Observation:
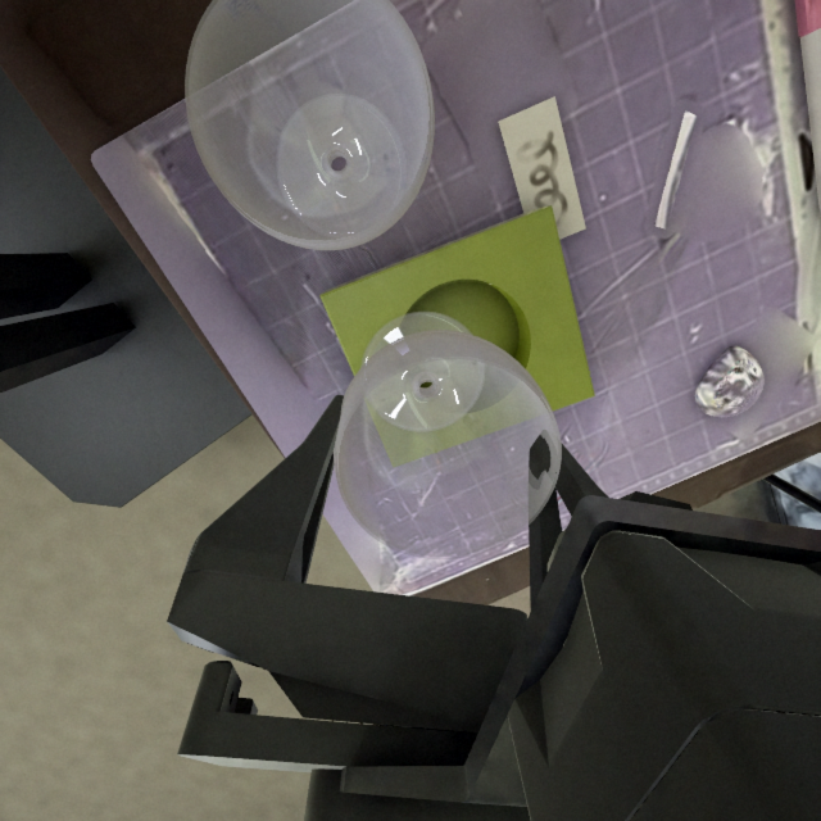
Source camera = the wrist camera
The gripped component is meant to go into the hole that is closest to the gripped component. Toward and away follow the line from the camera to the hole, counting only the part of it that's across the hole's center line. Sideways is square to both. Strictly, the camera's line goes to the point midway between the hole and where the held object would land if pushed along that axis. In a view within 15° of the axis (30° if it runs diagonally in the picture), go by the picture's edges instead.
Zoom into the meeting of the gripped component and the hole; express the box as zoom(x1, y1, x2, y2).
zoom(240, 190, 590, 540)
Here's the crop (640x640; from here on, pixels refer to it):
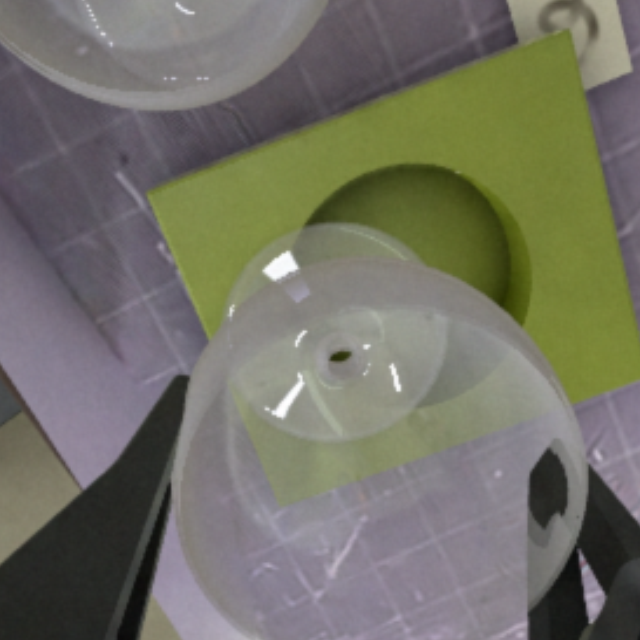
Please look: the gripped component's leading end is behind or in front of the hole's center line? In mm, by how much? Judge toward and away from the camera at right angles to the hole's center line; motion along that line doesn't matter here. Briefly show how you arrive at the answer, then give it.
Leading end at (334, 336), hole at (408, 292)
Gap along the axis ≈ 0.3 mm
Pushed straight in, it lands at (334, 336)
Its miss has a component of 4.3 px away from the viewer
Scale that way ≈ 3.29 px/mm
Offset = 4.3 / 3.29 = 1.3 mm
Answer: 1.3 mm behind
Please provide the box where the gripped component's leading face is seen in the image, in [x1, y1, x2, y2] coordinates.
[220, 221, 447, 440]
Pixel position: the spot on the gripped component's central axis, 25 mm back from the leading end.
(342, 363)
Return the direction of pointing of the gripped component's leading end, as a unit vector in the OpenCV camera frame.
[-0.06, -0.36, 0.93]
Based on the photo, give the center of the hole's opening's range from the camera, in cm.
24.1 cm
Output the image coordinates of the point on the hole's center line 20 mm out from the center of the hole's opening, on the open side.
(421, 309)
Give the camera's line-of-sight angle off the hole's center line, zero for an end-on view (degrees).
16
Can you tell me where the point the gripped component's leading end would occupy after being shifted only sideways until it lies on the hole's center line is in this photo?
(408, 293)
